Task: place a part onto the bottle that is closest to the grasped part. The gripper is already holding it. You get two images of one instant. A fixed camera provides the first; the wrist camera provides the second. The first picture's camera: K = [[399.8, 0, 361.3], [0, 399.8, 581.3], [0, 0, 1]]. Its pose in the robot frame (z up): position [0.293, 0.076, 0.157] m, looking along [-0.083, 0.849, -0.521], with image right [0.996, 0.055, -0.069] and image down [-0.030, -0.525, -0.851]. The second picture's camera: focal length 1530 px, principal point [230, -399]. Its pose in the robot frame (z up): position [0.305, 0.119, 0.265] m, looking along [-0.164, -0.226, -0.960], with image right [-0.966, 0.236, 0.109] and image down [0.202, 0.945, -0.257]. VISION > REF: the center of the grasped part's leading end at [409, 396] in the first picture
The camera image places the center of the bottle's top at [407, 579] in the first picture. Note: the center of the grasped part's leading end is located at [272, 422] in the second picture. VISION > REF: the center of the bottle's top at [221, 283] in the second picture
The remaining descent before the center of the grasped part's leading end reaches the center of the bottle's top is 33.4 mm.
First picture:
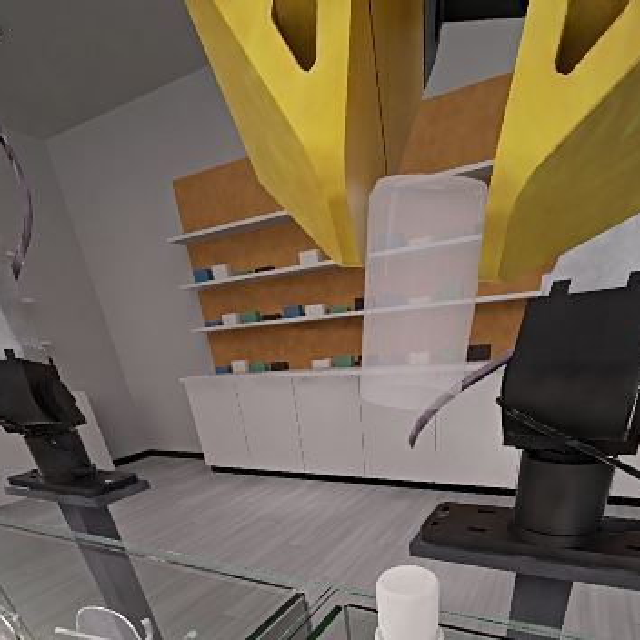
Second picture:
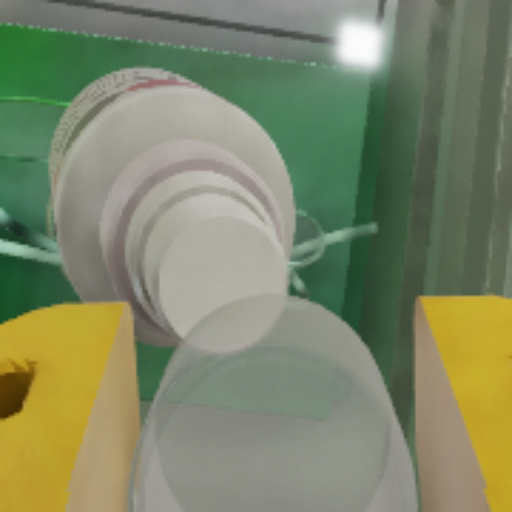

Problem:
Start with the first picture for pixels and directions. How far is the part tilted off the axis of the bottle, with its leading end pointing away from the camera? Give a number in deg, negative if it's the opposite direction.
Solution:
+6
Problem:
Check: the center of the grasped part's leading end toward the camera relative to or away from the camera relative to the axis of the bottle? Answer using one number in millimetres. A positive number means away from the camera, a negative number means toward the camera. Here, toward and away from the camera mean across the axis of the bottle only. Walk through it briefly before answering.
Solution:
Leading end at [409, 396], bottle at [407, 579]
Gap along the axis ≈ 33.4 mm
Pushed straight on, it lands at [410, 570]
Its miss has a component of 9.0 px away from the camera
Scale that way ≈ 2.48 px/mm
Offset = 9.0 / 2.48 = 3.6 mm
Answer: +3.6
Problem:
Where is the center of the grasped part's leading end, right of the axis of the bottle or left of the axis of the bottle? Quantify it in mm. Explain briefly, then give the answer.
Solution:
Leading end at [409, 396], bottle at [407, 579]
Gap along the axis ≈ 33.4 mm
Pushed straight on, it lands at [410, 570]
Its miss has a component of 3.0 px right
Scale that way ≈ 4.9 px/mm
Offset = 3.0 / 4.9 = 0.6 mm
Answer: right, 0.6 mm
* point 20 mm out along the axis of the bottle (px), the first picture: [406, 482]
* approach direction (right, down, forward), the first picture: [0.07, 0.85, 0.52]
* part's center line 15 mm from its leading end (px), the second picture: [272, 466]
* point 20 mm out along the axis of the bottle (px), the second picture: [247, 327]
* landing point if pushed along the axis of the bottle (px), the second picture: [222, 327]
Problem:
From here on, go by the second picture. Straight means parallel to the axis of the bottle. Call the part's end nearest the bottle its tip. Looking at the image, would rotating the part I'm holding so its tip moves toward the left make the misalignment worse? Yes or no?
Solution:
No
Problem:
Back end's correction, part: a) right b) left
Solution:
a
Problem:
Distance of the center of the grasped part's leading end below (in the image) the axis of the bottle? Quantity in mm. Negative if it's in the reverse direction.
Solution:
+3.7
